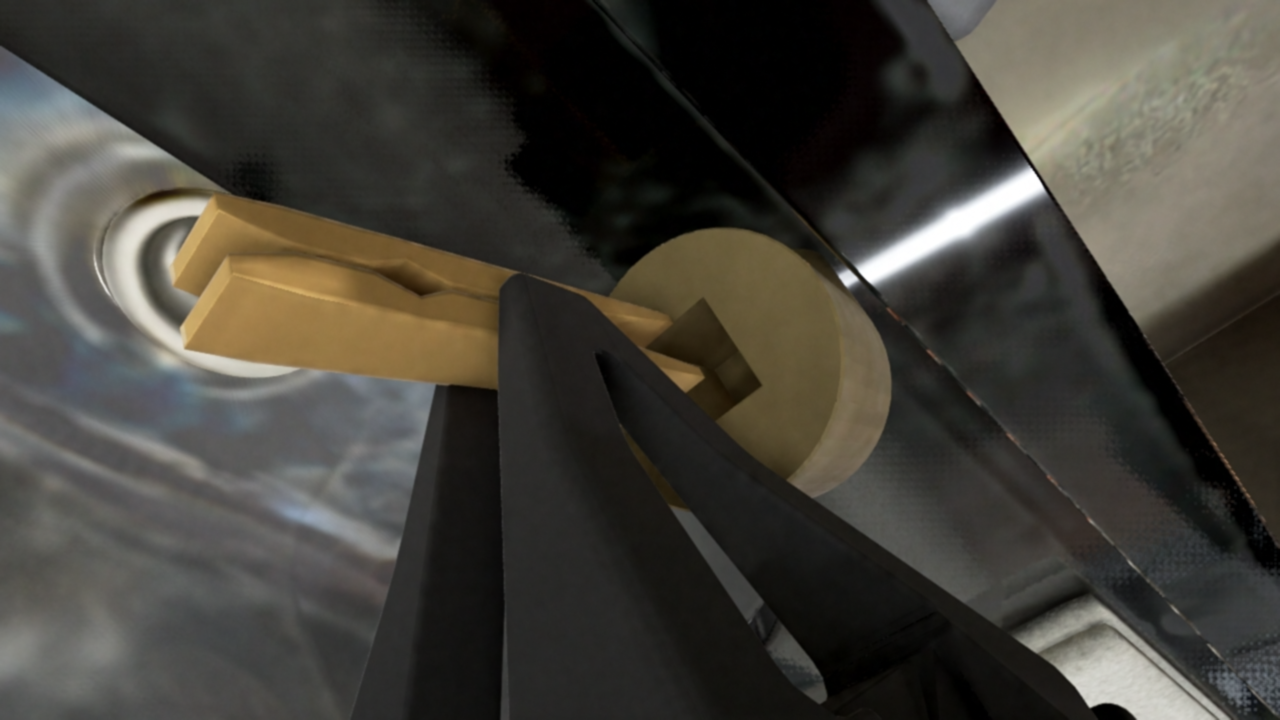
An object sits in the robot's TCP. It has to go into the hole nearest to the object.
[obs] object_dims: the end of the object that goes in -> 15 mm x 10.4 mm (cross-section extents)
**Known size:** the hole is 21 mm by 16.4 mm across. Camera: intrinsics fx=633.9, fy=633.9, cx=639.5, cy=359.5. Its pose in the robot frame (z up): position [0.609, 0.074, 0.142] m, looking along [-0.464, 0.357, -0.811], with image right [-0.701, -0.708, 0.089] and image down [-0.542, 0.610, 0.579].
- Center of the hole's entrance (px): x=698, y=366
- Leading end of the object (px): x=666, y=361
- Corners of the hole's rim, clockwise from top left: x=641, y=349, x=703, y=296, x=762, y=385, x=693, y=437
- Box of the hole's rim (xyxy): [641, 296, 762, 437]
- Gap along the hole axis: 1 mm
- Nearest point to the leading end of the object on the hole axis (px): x=695, y=365
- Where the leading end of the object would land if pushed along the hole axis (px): x=669, y=362
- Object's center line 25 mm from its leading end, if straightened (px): x=586, y=340
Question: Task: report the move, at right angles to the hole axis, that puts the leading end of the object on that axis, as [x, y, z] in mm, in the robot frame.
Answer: [-2.4, -4.5, 3.7]
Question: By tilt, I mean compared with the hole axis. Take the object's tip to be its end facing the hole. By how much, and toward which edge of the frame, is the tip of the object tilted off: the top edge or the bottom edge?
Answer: 2° toward the top edge
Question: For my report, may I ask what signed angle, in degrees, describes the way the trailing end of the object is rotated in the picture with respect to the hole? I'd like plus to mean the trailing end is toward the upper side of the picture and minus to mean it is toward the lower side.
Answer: -2°
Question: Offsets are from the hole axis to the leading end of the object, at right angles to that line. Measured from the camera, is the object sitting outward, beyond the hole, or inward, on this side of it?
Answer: Outward
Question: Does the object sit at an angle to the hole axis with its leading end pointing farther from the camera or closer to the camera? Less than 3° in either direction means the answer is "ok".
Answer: ok
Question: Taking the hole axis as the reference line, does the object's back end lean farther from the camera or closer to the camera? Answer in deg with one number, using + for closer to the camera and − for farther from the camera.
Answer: -2
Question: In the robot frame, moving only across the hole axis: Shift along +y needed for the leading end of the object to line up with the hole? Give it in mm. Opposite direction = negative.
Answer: -5
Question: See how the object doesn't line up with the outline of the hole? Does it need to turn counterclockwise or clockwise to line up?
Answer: counterclockwise
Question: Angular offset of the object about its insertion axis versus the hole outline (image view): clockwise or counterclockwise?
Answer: clockwise
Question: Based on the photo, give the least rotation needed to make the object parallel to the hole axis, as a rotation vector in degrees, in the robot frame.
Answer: [1, 0, -2]
